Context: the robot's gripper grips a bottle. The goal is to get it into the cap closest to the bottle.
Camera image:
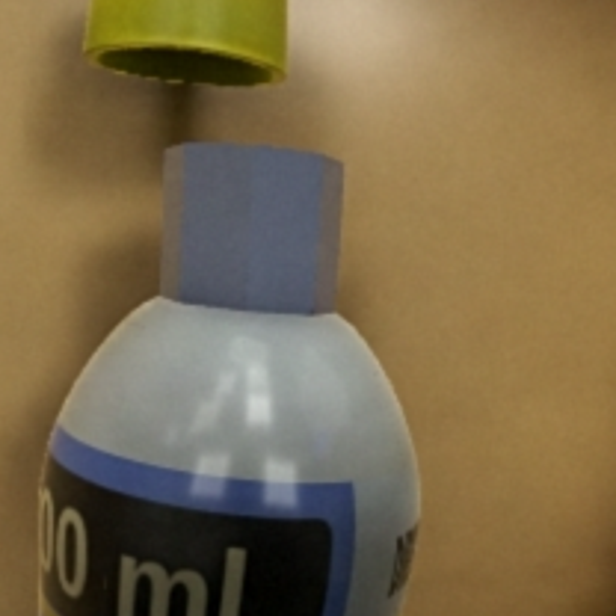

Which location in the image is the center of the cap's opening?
(184, 67)
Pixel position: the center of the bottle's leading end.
(254, 154)
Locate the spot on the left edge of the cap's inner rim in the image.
(95, 60)
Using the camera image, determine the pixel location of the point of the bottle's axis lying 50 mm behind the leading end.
(234, 453)
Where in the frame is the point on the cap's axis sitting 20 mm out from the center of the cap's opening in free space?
(174, 179)
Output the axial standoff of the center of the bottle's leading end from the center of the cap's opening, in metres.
0.0145 m
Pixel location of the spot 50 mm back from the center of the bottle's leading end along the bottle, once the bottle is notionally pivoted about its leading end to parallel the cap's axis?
(216, 450)
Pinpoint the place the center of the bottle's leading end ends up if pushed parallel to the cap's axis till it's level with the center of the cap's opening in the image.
(262, 67)
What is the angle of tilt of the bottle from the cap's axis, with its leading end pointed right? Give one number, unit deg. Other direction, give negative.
-4
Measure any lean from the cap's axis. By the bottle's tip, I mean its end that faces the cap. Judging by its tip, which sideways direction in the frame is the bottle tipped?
Left
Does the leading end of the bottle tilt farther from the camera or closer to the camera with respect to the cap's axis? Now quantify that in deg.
farther, 1 degree
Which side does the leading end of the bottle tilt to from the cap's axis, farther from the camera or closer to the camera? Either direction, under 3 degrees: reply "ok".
ok
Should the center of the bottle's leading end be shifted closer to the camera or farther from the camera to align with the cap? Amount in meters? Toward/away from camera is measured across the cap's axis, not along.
Hard to tell from this view: probably between 0.0020 m farther and 0.0140 m farther. A closer look or another angle would help.
